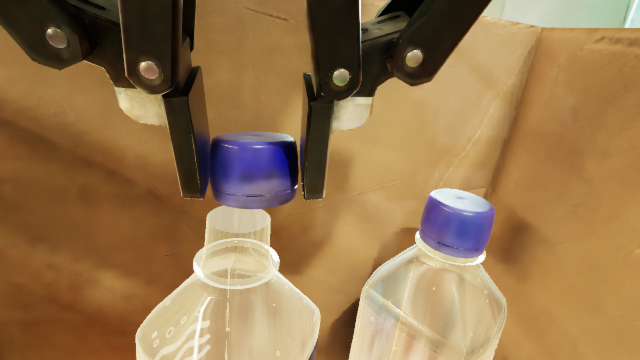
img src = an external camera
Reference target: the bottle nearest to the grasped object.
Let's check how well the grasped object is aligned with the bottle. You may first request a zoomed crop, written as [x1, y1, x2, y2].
[160, 100, 350, 290]
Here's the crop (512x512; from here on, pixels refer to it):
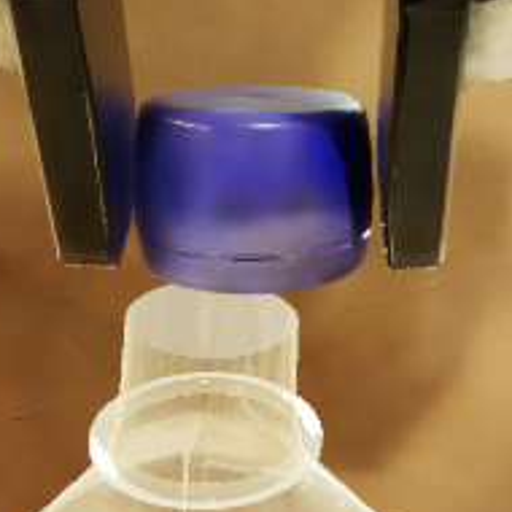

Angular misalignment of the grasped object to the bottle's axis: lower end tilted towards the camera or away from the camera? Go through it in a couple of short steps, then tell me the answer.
Lower end at [257, 259]
20 mm back along its center line: [255, 111]
If it were straight, that would be at [265, 115]
The difference has a component of 4.3 px away from the camera
At about 2.04 px/mm, that's 4.3 / 2.04 = 2.1 mm
Its upper end leans asin(2.1 / 20) = 6° that way, so its lower end points towards the camera
=> towards

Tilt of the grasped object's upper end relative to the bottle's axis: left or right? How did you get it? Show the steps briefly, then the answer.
Lower end at [257, 259]
20 mm back along its center line: [255, 111]
If it were straight, that would be at [265, 115]
The difference has a component of 9.9 px left
At about 7.92 px/mm, that's 9.9 / 7.92 = 1.2 mm
Its upper end leans asin(1.2 / 20) = 3° that way, so its lower end points right
=> left

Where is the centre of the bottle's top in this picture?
[213, 316]

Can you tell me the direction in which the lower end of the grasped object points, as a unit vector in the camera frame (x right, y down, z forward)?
[-0.04, 0.97, 0.26]

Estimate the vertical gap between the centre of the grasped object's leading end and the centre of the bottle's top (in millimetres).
8.1 mm

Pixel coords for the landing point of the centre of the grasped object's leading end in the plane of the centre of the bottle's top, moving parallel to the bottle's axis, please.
[253, 313]

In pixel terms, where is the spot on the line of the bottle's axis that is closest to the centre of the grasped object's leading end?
[215, 261]
